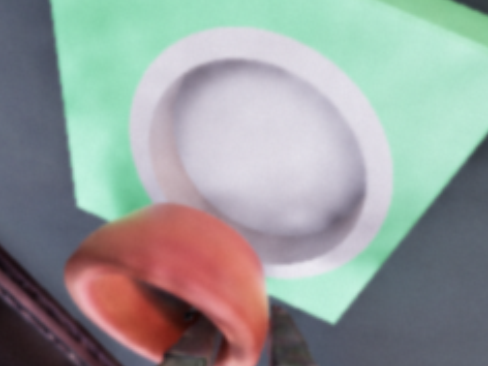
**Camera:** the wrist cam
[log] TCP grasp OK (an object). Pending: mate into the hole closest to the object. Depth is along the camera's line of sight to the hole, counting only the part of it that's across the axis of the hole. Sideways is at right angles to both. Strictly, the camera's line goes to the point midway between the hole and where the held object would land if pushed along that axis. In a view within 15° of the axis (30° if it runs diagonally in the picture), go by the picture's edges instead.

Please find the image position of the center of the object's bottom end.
[197, 257]

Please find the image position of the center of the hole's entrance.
[250, 181]

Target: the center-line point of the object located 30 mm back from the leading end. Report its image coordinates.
[160, 322]

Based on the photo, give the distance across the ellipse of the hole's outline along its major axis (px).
234 px

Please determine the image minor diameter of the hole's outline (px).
188 px

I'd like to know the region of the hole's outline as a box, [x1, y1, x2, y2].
[148, 58, 366, 264]

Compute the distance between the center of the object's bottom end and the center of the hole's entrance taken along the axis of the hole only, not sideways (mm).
10.0 mm

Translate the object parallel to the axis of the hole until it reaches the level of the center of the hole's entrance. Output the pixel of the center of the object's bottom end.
[208, 240]

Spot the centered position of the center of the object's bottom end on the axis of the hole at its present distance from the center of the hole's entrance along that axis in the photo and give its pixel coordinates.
[239, 199]

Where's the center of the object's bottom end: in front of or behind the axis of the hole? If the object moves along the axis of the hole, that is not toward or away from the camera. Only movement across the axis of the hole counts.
behind

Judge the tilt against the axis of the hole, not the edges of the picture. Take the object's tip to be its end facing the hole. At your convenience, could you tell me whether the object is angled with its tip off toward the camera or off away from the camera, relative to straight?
Toward

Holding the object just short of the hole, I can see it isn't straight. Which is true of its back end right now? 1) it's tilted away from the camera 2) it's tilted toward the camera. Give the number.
1

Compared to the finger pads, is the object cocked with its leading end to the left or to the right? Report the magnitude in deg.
right, 14.1°
